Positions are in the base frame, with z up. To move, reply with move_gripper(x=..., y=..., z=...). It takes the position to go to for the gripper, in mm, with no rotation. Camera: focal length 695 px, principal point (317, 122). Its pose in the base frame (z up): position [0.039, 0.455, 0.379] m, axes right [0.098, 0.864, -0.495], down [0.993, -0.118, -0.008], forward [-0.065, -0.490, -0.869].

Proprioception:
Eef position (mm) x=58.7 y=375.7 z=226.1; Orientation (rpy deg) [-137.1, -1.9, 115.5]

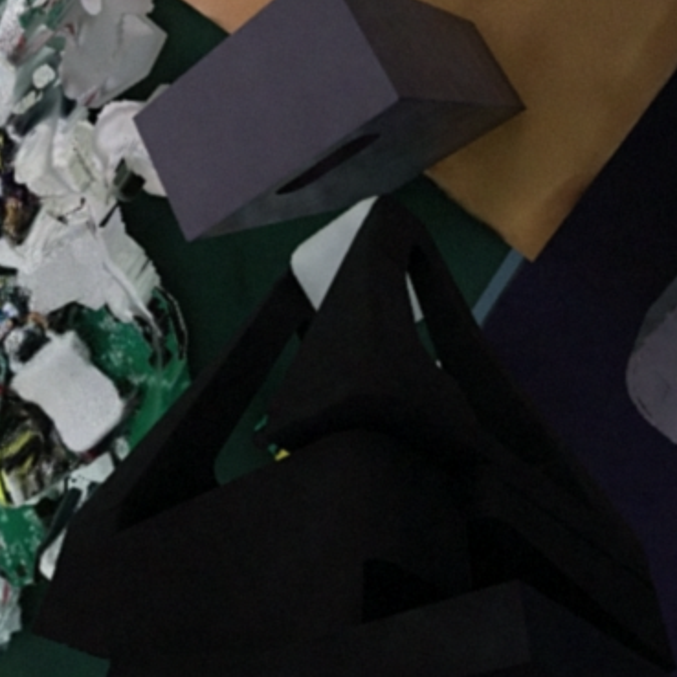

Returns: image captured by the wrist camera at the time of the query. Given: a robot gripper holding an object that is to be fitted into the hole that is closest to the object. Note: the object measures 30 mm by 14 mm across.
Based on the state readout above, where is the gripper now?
x=58.7 y=375.7 z=226.1
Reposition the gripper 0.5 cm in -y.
move_gripper(x=58.7, y=370.7, z=226.1)
